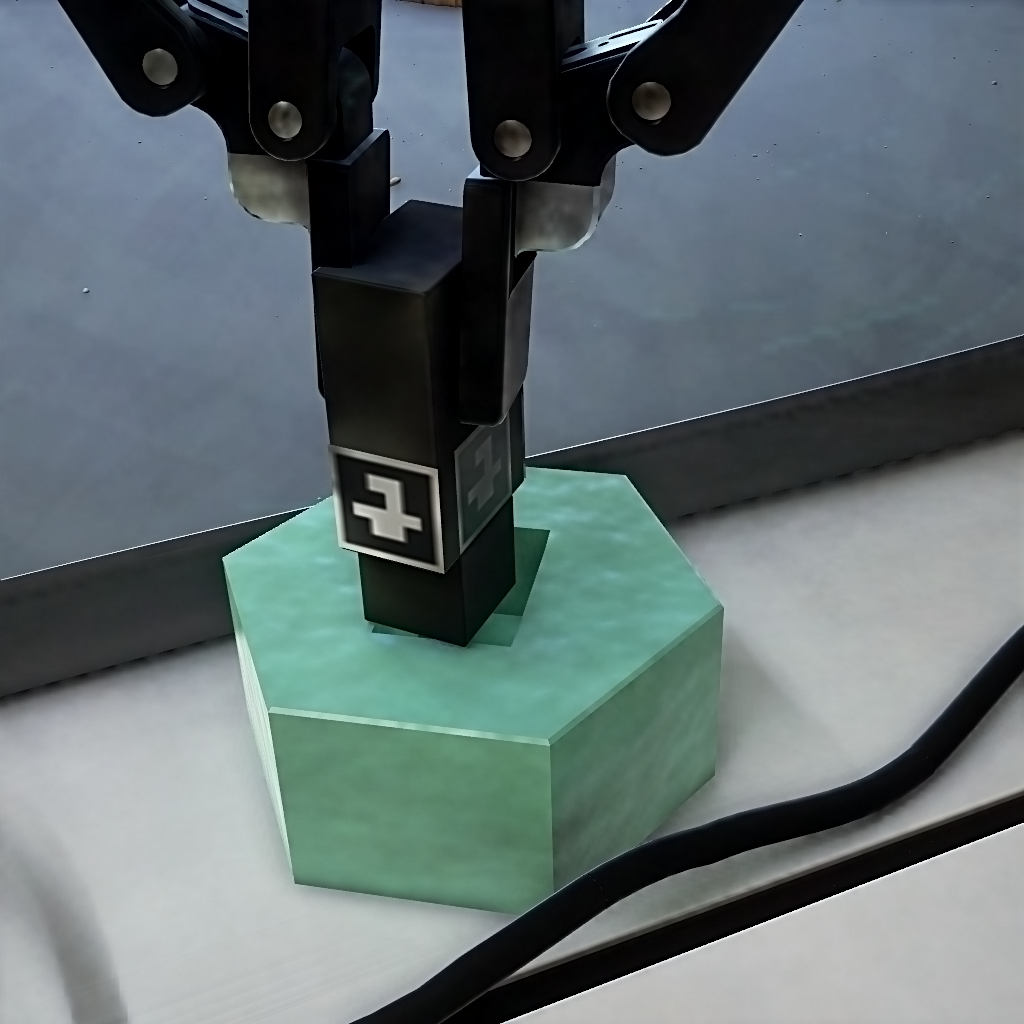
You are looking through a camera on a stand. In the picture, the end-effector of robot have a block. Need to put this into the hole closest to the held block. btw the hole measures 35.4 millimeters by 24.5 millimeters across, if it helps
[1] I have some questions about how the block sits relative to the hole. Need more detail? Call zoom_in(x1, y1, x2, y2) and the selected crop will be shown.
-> zoom_in(70, 80, 700, 710)
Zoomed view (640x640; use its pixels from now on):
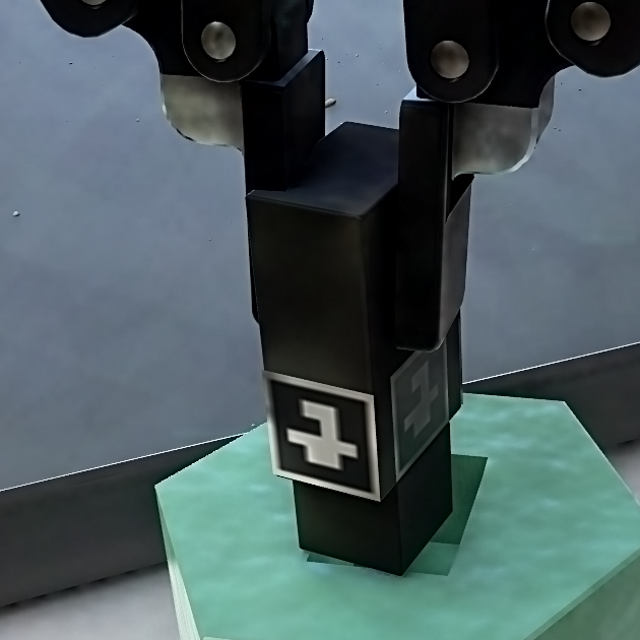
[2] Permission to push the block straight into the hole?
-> Not yet. Turn the block 14 degrees counterclockwise, as seen from its upper end. Shift the block 4.4 mm right and 7.0 mm away from the camera. Then slide it straight in.
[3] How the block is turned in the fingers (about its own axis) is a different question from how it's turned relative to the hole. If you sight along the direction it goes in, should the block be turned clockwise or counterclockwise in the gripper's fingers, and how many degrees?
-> Counterclockwise, 14 degrees
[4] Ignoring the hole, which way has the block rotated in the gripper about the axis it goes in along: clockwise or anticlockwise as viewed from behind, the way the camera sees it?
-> clockwise
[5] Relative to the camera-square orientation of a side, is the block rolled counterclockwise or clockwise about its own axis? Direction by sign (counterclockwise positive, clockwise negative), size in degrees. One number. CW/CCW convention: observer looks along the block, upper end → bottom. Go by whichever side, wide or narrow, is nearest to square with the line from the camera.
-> -30
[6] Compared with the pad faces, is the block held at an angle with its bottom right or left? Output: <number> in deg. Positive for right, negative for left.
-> 2
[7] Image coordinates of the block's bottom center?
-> (377, 530)
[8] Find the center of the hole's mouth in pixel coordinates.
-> (401, 507)
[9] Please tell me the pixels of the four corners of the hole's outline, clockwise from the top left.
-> (359, 445), (489, 457), (448, 576), (305, 561)
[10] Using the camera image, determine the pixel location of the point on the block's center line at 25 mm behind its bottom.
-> (368, 406)
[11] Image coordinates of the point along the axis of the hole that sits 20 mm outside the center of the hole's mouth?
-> (395, 410)
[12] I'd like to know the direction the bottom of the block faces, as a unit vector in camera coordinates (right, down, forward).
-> [0.03, 0.83, 0.56]
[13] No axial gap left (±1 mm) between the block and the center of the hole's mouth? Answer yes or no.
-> Yes
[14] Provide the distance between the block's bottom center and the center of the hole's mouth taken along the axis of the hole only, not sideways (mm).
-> 0.5
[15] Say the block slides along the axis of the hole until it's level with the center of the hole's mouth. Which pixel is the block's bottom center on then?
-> (377, 532)
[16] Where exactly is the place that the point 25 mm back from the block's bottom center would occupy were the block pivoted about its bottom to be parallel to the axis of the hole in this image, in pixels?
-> (368, 406)
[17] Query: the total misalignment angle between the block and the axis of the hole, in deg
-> 0
